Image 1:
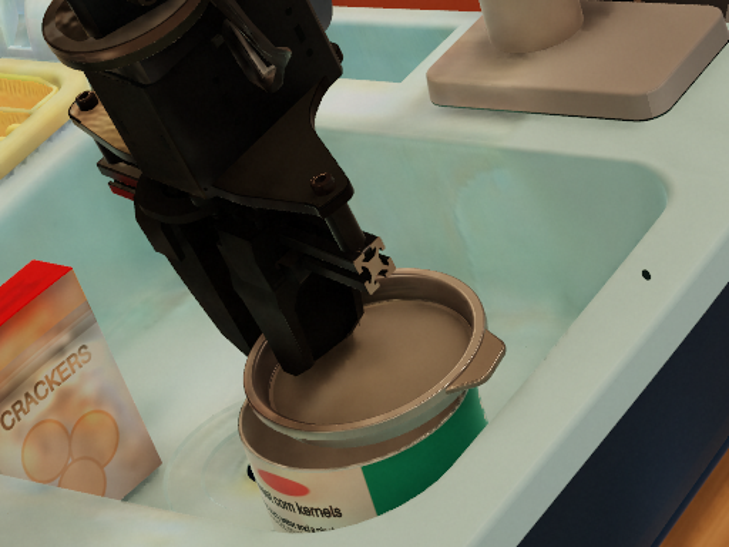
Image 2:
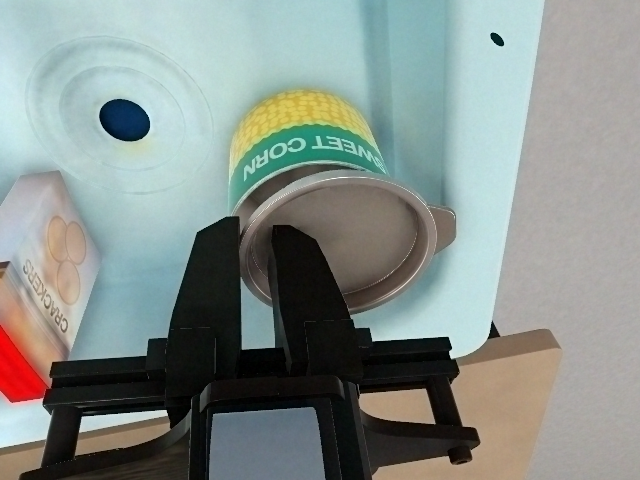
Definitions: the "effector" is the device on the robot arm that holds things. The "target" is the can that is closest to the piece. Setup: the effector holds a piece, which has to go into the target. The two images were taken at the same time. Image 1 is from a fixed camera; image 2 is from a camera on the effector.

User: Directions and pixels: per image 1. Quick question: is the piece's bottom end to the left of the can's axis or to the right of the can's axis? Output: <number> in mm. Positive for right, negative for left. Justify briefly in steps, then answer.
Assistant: Leading end at x=373, y=374, can at x=353, y=394
Gap along the axis ≈ 5.0 mm
Pushed straight in, it lands at x=378, y=390
Its miss has a component of 25.1 px right
Scale that way ≈ 4.04 px/mm
Offset = 25.1 / 4.04 = 6.2 mm
So: 6.2

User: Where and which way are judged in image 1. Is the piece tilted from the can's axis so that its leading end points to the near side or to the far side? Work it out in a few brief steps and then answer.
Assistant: Leading end at x=373, y=374
10 mm back along its center line: x=361, y=343
If it were straight, that would be at x=362, y=341
The difference has a component of 1.1 px to the near side
At about 2.19 px/mm, that's 1.1 / 2.19 = 0.5 mm
Its rear end leans asin(0.5 / 10) = 3° that way, so its leading end points to the far side
So: far side

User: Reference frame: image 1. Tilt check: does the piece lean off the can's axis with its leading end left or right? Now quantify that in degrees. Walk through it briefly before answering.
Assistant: Leading end at x=373, y=374
10 mm back along its center line: x=361, y=343
If it were straight, that would be at x=362, y=341
The difference has a component of 1.9 px left
At about 4.1 px/mm, that's 1.9 / 4.1 = 0.5 mm
Its rear end leans asin(0.5 / 10) = 3° that way, so its leading end points right
So: 3° right

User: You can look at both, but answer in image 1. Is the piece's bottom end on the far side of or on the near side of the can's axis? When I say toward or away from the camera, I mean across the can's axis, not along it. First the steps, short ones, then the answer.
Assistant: Image 1: leading end at x=373, y=374, can at x=353, y=394
Image 2: leading end at x=334, y=238, can at x=317, y=239
Let g be the gap along the axis, d the offset away from image 1's camera, and s the offset to the right in image 1
s ≈ 6.2 mm
In image 1 it looks 3.3 mm out along the axis: 0.83 g + 0.55 d = 3.3
In image 2 it looks 0.7 mm out along the axis: 0.65 g - 0.54 d - 0.53 s = 0.7
Solving: g = 4.9 mm, d = -1.4 mm
So: near side

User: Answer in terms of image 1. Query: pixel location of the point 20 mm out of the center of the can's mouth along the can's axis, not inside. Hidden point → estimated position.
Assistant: x=331, y=329

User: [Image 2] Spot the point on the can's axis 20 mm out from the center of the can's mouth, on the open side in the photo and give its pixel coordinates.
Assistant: x=325, y=281

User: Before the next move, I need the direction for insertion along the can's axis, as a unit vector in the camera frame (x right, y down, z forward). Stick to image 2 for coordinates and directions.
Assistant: [-0.12, -0.64, 0.76]

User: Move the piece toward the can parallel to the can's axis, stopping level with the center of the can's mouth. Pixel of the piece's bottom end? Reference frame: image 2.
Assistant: x=332, y=228
